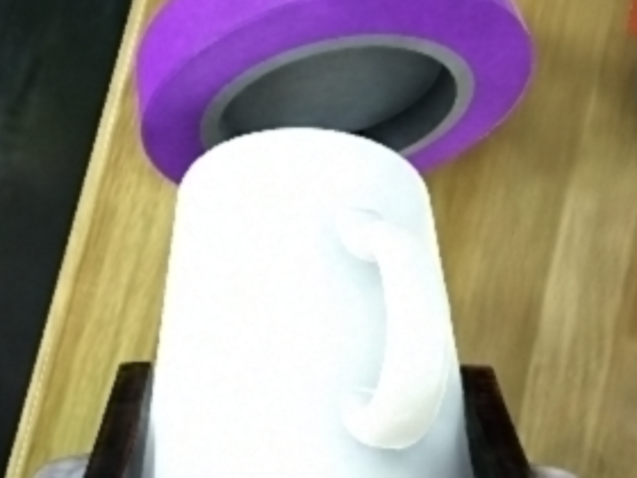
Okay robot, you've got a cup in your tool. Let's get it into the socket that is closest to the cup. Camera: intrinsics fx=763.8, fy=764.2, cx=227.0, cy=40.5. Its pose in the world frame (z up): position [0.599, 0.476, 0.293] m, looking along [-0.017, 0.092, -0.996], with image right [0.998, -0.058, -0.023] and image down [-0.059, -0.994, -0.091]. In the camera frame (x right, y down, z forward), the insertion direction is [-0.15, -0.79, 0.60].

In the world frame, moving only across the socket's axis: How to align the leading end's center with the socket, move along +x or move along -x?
+x
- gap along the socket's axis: 16.0 mm

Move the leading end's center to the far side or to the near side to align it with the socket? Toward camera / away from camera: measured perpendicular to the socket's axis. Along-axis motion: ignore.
near side

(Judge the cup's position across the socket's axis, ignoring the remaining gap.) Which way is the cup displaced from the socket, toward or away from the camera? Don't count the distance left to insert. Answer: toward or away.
away
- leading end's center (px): x=302, y=185

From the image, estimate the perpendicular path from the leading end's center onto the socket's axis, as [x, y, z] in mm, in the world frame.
[13.3, 4.5, 4.6]

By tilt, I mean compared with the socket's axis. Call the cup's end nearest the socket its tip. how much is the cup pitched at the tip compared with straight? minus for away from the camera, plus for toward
-6°

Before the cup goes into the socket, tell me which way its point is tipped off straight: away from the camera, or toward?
Away
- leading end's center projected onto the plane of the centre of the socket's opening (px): x=290, y=135
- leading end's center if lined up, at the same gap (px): x=351, y=167
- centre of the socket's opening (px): x=337, y=117

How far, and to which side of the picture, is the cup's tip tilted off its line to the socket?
9° to the right

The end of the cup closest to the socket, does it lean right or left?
It leans right.
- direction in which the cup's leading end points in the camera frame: [0.04, -0.75, 0.66]

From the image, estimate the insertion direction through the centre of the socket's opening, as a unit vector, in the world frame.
[-0.11, 0.85, -0.52]

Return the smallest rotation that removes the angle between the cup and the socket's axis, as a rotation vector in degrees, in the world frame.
[5, 6, 8]
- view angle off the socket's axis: 60°
